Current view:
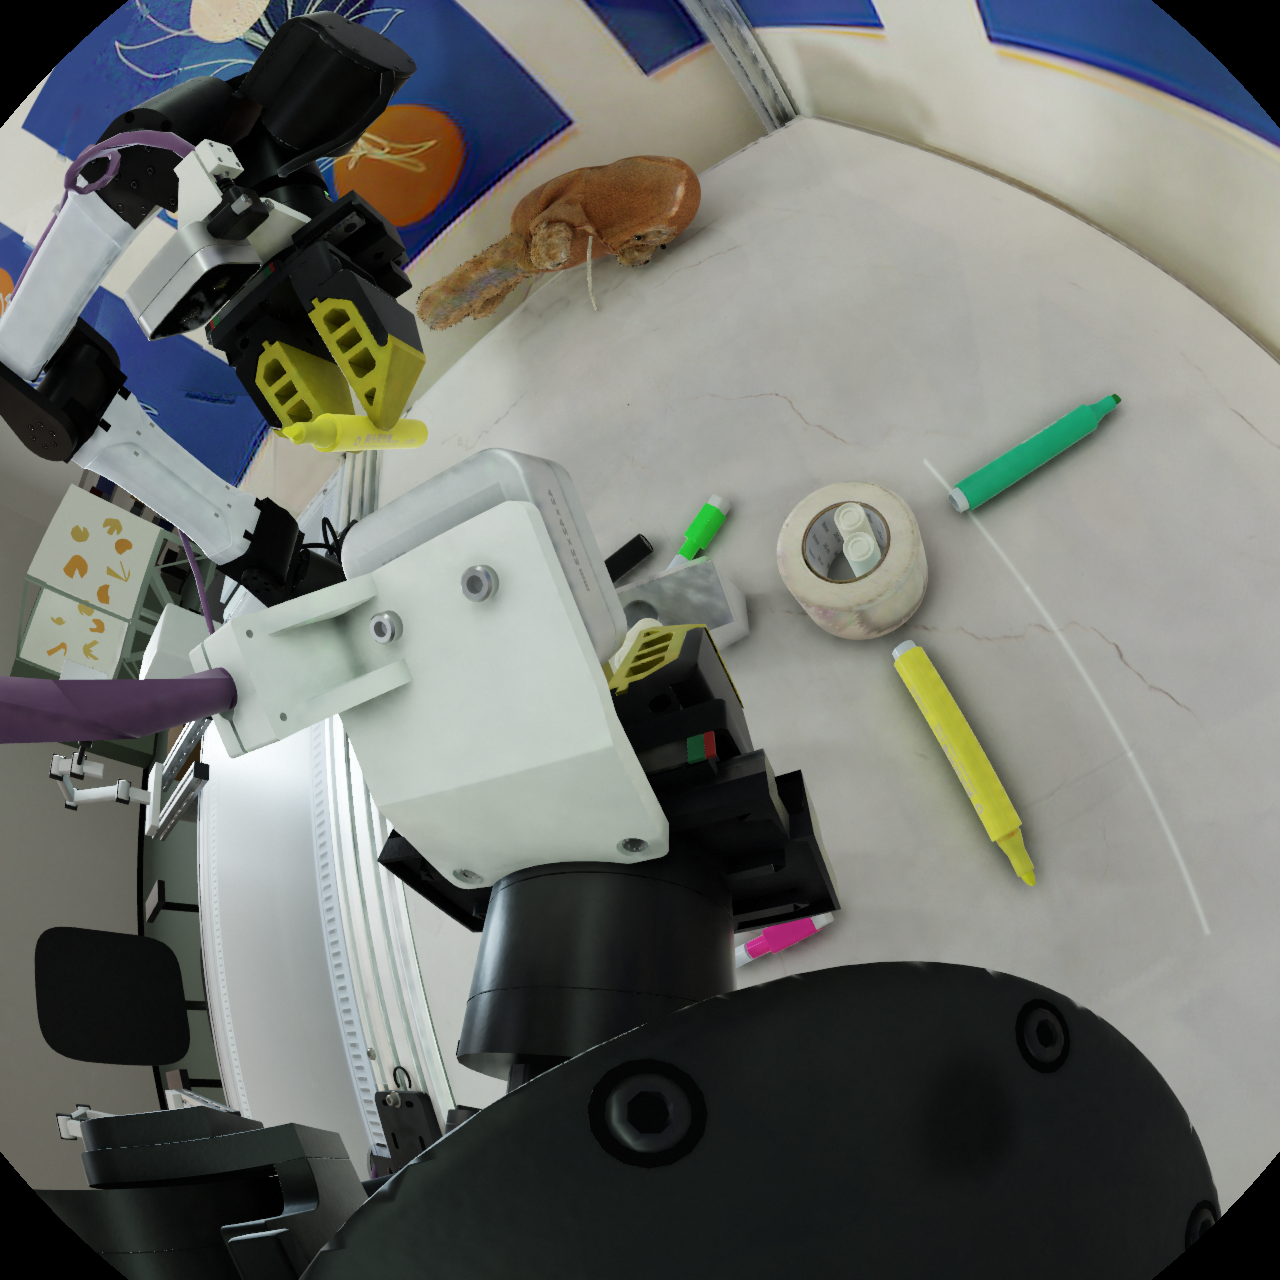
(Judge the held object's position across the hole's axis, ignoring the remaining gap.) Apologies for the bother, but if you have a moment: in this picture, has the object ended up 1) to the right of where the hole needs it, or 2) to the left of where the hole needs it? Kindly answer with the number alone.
1
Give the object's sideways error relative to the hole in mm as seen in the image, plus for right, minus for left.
+4.2 mm
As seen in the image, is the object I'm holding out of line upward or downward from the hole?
downward
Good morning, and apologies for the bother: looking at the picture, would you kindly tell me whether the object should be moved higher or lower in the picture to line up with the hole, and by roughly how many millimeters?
Higher, by 5.5 mm
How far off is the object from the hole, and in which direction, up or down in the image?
5.5 mm down
